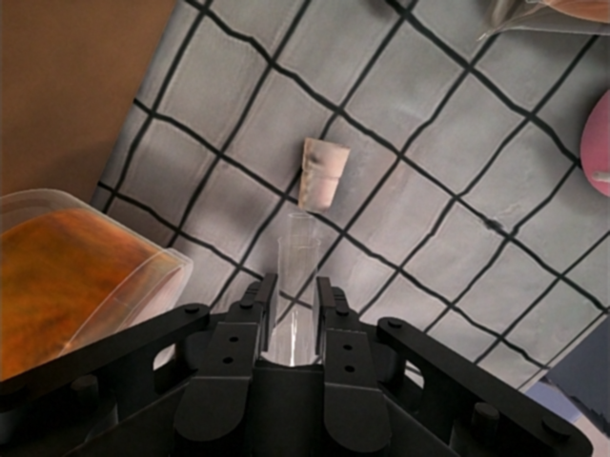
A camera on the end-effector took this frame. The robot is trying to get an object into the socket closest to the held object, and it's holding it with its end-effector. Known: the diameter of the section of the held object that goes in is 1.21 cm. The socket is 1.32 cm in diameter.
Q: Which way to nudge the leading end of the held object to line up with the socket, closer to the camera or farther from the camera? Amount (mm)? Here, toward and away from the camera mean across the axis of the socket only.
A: Unclear from this view: somewhere between 6.0 mm closer and 5.0 mm farther. A closer look or another angle would help.
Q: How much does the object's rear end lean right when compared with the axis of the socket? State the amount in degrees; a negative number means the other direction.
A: +9
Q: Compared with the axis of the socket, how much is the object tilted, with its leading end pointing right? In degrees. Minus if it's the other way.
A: -9
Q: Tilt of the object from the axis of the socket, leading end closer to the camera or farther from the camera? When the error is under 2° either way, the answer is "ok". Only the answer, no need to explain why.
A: Farther
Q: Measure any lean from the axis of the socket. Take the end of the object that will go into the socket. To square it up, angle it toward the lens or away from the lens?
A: Toward the lens
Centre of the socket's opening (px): (312, 209)
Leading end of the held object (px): (300, 215)
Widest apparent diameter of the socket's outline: 27 px
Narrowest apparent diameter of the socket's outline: 5 px
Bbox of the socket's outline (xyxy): [299, 205, 326, 213]
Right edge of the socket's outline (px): (326, 212)
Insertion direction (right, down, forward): [0.21, -0.94, -0.27]
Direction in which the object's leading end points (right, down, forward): [0.06, -0.98, -0.21]
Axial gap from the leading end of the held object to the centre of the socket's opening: 3.7 mm
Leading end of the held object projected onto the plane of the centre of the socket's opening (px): (302, 208)
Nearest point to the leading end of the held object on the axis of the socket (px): (311, 216)
